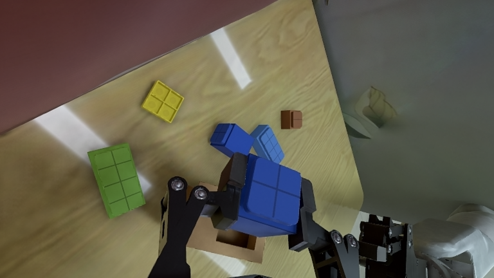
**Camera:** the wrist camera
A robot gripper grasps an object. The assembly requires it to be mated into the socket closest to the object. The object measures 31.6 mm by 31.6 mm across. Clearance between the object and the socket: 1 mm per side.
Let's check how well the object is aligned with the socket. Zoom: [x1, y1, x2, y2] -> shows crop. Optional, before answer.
[170, 140, 290, 260]
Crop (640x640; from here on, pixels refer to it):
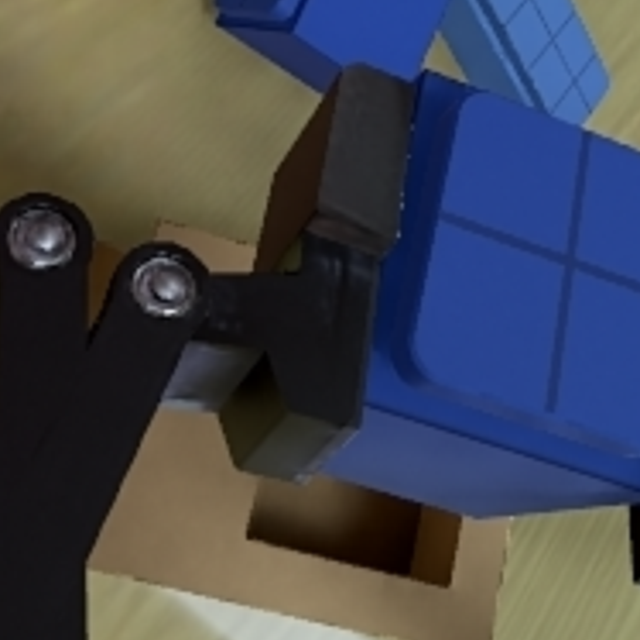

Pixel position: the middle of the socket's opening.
(372, 450)

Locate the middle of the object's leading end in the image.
(388, 344)

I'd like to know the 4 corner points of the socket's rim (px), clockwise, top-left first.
(300, 318), (488, 370), (450, 589), (243, 539)

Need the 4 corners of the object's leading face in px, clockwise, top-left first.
(300, 180), (523, 260), (482, 521), (226, 445)

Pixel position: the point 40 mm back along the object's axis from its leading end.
(552, 270)

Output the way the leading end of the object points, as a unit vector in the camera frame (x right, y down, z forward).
[-0.39, 0.43, 0.82]

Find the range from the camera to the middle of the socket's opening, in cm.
19.4 cm

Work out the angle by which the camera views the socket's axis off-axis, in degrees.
13°

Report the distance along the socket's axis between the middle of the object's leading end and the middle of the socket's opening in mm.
Hard to tell when looking along the axis: probably 44 to 64 mm. A look from the side would help.

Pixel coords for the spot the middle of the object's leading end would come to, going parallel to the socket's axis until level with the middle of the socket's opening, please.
(311, 382)

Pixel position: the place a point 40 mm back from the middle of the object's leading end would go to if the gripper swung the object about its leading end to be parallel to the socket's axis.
(493, 294)

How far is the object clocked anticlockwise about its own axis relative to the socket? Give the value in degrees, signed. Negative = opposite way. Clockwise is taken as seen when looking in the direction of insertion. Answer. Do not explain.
-1

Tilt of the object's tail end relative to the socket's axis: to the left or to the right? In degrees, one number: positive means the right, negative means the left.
+8

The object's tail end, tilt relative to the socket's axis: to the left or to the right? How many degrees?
Right, 8°

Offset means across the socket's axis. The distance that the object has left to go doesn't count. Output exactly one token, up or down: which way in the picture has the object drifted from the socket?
up

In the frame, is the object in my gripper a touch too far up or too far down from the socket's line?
up

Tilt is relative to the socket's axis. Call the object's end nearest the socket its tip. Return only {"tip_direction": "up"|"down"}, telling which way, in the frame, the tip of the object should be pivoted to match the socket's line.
{"tip_direction": "up"}

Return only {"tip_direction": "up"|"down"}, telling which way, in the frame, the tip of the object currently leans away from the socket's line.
{"tip_direction": "down"}

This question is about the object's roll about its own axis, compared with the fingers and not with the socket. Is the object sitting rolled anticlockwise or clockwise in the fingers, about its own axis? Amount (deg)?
0°
